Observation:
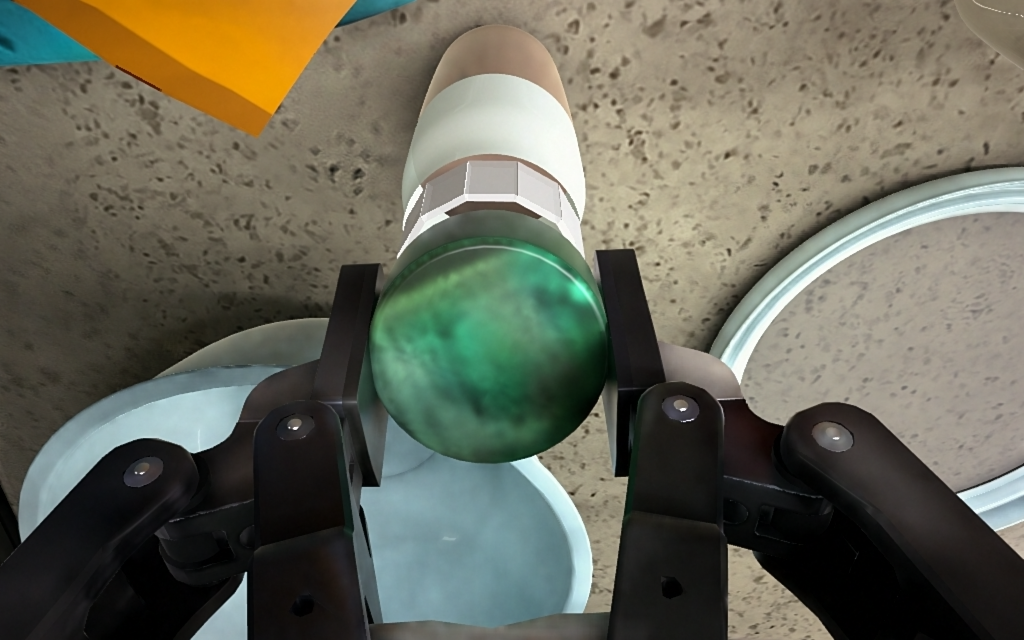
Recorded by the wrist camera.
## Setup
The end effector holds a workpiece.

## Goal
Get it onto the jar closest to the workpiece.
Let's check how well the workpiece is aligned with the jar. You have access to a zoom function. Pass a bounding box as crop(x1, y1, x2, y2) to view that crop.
crop(310, 100, 690, 480)
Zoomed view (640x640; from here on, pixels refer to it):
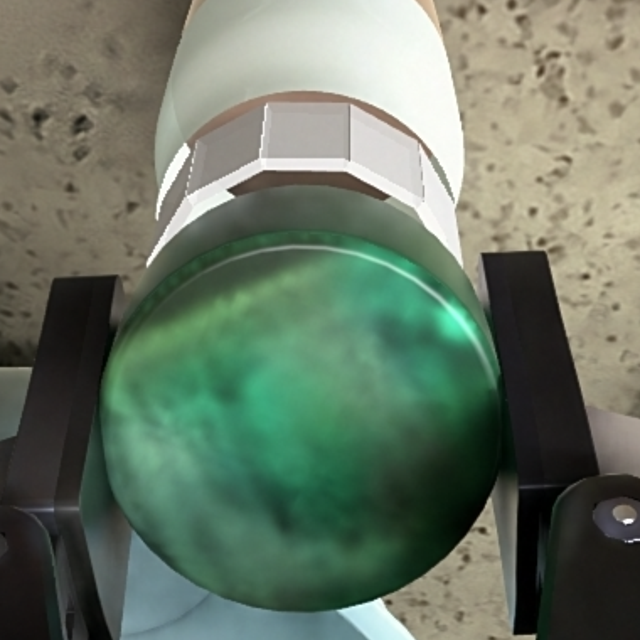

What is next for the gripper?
Tilt the workpiece's rear end 14 degrees to the far side, pivoting on its leading end. Shift the workpiece 5 mm to the near side. Then slide it straight on.
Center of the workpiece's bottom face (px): (305, 369)
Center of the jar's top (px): (305, 299)
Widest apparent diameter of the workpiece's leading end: 370 px
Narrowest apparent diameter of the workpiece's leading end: 349 px
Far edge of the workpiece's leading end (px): (297, 535)
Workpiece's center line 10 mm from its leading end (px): (303, 405)
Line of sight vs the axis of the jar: 33 degrees
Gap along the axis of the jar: 7 mm
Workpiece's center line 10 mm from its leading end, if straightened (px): (302, 425)
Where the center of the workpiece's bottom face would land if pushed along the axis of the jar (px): (306, 333)
